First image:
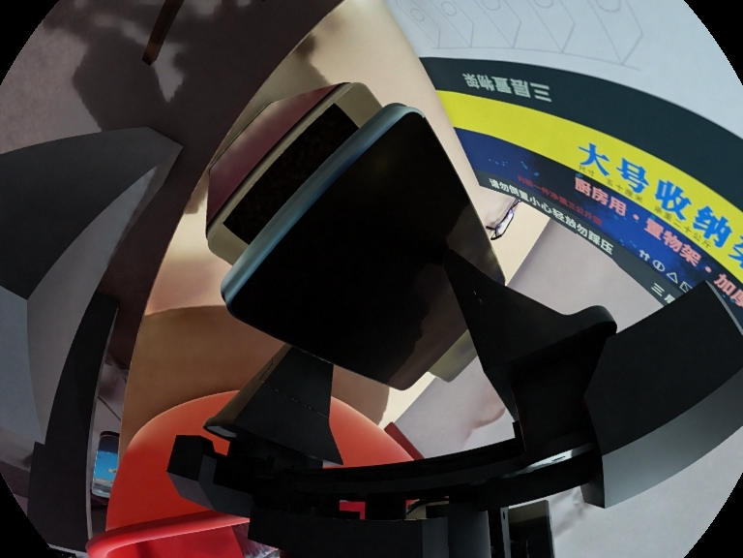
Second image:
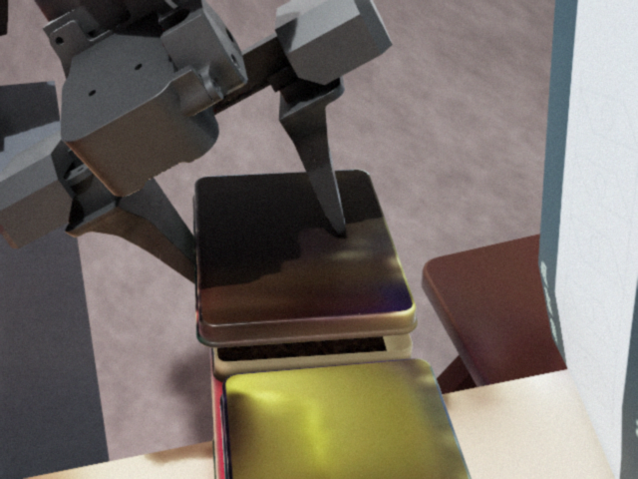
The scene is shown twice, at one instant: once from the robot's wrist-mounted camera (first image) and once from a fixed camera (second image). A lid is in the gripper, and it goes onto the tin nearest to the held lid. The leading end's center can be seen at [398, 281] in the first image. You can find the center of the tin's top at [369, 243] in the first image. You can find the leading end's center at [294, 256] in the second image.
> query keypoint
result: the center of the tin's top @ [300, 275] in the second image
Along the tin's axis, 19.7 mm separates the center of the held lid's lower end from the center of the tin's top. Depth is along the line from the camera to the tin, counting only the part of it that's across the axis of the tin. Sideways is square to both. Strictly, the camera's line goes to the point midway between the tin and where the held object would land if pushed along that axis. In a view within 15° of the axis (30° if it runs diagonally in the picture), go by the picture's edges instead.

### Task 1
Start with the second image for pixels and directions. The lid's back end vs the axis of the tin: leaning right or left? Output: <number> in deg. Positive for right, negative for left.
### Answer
-1
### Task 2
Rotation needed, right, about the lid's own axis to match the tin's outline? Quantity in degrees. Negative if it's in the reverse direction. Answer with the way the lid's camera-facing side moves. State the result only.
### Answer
0
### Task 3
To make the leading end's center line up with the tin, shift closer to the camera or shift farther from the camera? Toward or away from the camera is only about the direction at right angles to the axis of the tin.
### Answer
Farther
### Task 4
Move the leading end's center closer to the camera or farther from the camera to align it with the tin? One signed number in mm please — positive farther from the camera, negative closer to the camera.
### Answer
12
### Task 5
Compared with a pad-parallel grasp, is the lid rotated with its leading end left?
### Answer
Yes
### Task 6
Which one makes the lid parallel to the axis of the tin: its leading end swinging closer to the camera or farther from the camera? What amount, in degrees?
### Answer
Farther, 1°
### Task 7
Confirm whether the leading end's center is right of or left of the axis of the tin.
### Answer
Left
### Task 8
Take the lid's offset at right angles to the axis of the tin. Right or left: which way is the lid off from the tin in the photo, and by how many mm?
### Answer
Left, 3 mm
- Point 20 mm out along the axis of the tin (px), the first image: [392, 261]
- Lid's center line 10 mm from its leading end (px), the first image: [410, 292]
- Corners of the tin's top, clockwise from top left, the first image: [360, 74], [471, 245], [376, 350], [200, 246]
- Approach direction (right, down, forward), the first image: [-0.49, -0.48, 0.73]
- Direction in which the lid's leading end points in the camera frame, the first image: [-0.47, -0.49, 0.74]
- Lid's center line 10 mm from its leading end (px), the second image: [294, 238]
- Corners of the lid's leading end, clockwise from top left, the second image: [192, 193], [369, 184], [421, 335], [196, 350]
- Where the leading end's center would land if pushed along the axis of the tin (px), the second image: [294, 289]
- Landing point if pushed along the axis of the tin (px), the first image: [376, 262]
